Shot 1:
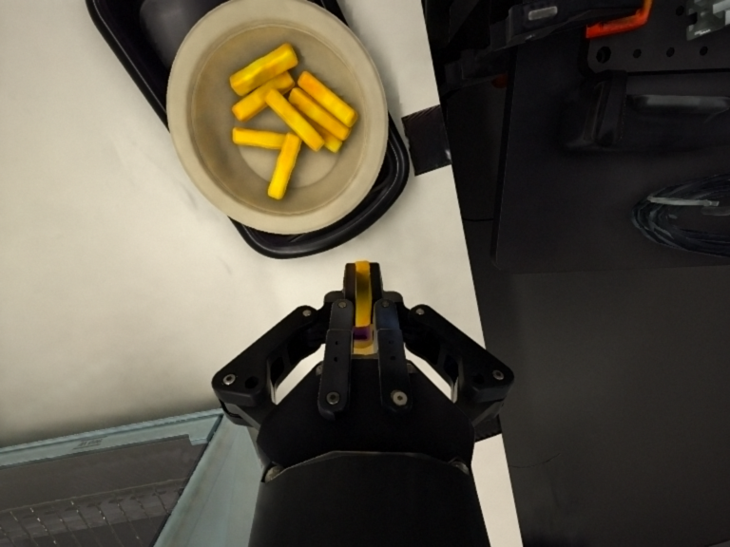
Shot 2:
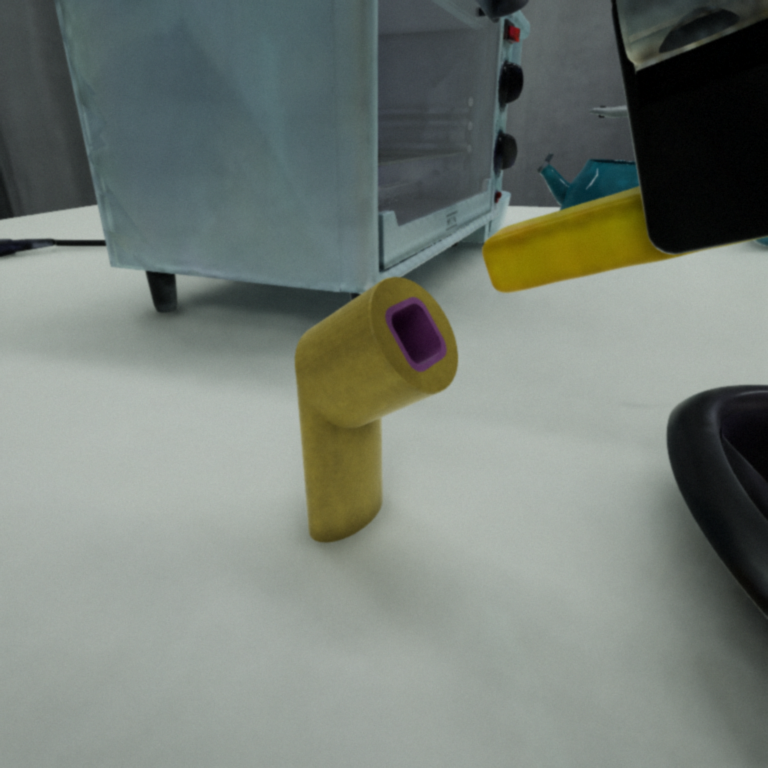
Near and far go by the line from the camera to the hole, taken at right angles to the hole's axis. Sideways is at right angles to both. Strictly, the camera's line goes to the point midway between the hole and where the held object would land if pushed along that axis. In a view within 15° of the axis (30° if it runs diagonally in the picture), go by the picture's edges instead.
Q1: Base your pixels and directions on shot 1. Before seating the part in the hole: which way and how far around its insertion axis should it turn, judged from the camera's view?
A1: clockwise 7°
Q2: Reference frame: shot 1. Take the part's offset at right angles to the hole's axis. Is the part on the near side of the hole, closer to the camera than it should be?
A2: Yes
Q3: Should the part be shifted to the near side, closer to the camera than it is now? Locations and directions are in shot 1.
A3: No
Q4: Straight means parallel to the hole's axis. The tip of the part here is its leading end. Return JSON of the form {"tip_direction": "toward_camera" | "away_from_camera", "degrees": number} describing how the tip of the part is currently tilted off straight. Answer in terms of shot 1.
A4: {"tip_direction": "toward_camera", "degrees": 15}
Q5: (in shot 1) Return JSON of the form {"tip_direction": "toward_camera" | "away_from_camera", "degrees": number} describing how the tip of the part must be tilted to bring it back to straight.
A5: {"tip_direction": "away_from_camera", "degrees": 15}
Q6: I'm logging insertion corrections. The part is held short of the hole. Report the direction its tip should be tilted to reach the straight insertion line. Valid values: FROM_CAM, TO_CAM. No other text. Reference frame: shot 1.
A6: FROM_CAM
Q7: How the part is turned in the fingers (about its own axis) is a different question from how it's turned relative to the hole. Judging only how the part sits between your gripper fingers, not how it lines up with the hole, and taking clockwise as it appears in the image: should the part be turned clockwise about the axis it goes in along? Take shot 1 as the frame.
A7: Yes
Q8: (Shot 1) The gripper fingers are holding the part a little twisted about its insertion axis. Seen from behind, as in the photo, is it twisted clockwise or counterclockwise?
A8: Counterclockwise
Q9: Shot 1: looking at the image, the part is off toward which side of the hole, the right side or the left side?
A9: the right side
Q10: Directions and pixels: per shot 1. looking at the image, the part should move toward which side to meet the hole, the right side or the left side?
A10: the left side
